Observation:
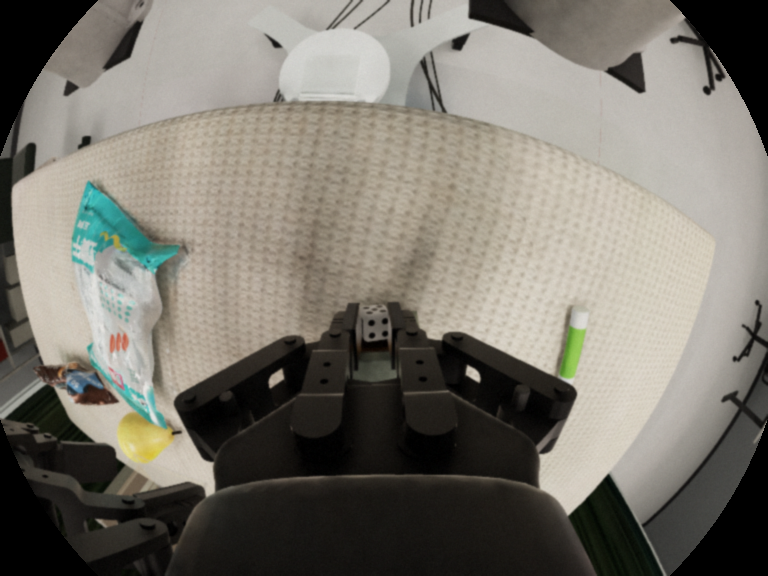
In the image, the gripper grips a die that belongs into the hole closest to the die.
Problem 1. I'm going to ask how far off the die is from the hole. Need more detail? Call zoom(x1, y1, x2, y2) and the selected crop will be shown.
zoom(330, 270, 430, 370)
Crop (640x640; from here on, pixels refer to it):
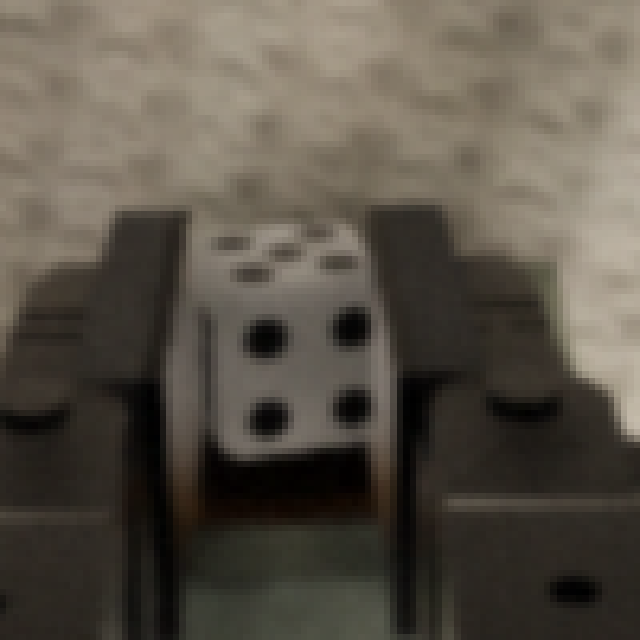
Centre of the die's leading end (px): x=289, y=417
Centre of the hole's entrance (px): x=288, y=460
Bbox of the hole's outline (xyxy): [166, 405, 400, 520]
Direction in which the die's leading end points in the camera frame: [0.01, 0.95, 0.30]
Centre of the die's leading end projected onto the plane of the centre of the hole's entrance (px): x=293, y=458
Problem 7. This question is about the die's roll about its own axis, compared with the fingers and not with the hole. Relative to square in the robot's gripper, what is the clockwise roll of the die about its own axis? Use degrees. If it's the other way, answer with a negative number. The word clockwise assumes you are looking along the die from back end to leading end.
-14
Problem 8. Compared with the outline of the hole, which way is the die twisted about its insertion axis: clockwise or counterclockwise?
It's twisted counterclockwise.
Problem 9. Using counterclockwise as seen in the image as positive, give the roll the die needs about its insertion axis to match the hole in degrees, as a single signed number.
-18
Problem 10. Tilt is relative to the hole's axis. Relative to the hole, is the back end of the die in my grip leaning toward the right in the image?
Yes
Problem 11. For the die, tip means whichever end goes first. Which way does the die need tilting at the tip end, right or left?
Right
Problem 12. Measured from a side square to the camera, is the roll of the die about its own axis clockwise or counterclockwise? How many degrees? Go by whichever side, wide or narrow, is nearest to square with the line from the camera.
Counterclockwise, 14°
